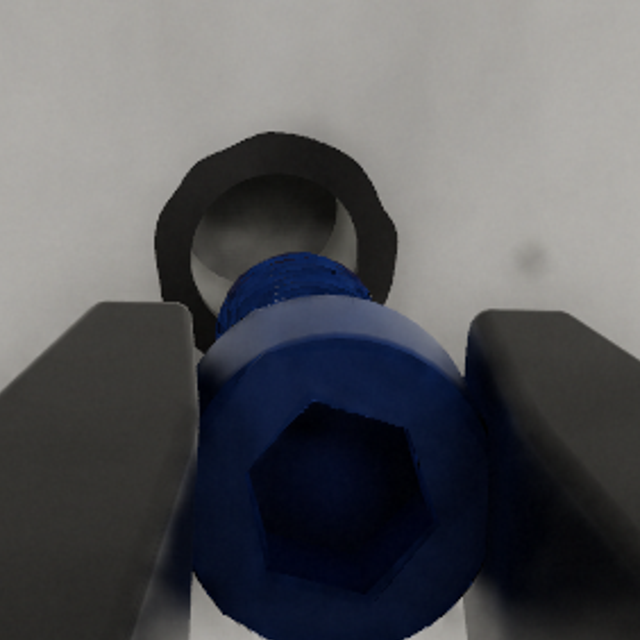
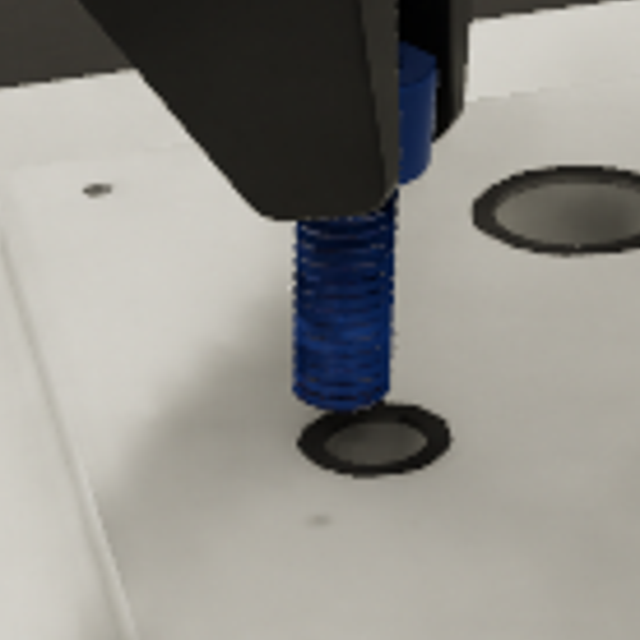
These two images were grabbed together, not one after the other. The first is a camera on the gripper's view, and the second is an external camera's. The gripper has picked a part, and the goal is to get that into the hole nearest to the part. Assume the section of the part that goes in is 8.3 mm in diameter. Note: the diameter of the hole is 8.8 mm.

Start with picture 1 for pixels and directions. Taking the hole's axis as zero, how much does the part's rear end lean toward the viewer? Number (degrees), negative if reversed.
5
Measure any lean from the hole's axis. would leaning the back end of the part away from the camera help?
yes
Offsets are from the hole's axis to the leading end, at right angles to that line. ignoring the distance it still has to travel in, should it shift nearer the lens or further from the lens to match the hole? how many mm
nearer the lens, 3 mm
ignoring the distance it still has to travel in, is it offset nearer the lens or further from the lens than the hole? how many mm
further from the lens, 3 mm
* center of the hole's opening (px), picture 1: (275, 256)
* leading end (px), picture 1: (296, 330)
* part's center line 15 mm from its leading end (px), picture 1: (318, 406)
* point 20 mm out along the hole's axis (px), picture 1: (318, 380)
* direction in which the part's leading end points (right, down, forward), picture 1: [-0.06, -0.03, 1.00]
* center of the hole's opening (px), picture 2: (375, 438)
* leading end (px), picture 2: (341, 391)
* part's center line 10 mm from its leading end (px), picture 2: (345, 283)
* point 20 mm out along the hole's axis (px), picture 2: (363, 221)
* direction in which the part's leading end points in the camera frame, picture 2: [-0.04, 0.83, 0.56]
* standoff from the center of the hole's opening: 5 mm
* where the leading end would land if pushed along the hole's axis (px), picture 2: (344, 438)
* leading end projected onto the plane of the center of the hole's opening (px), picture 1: (287, 304)
